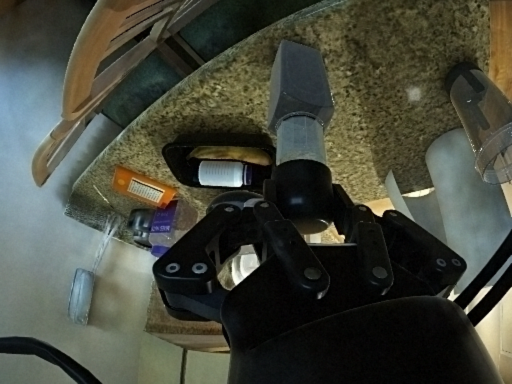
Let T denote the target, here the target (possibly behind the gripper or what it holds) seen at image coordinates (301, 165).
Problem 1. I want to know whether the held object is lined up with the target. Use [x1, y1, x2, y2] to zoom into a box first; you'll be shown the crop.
[220, 110, 360, 250]
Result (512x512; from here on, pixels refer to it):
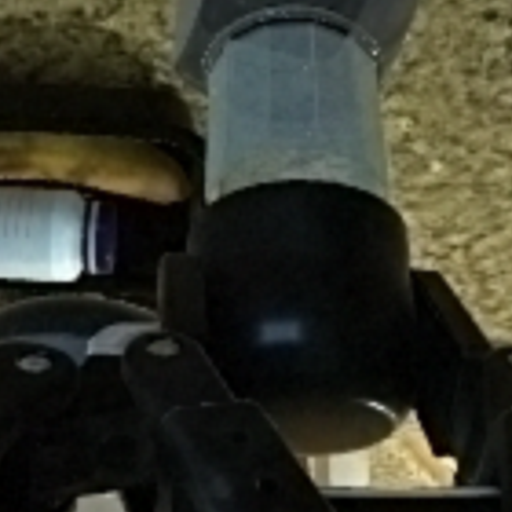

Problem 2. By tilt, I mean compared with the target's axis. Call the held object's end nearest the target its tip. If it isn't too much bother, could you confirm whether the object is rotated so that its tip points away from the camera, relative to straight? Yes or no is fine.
No

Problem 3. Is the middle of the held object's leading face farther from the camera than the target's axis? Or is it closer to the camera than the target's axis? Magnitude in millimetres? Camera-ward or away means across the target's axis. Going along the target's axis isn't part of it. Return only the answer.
0 mm

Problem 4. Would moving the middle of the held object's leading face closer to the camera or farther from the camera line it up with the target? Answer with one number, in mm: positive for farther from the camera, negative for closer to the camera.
0

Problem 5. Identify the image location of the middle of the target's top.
(298, 204)

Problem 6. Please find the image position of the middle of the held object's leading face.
(298, 242)

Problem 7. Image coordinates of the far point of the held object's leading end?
(299, 292)

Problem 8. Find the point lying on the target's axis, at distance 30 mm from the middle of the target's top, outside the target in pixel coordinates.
(300, 327)

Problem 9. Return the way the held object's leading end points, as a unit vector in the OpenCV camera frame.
[0.08, -0.89, 0.44]

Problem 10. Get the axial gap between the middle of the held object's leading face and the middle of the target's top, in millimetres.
10

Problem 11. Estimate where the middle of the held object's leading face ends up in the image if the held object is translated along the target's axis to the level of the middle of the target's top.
(297, 203)

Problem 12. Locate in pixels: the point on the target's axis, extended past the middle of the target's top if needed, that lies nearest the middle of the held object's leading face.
(299, 243)
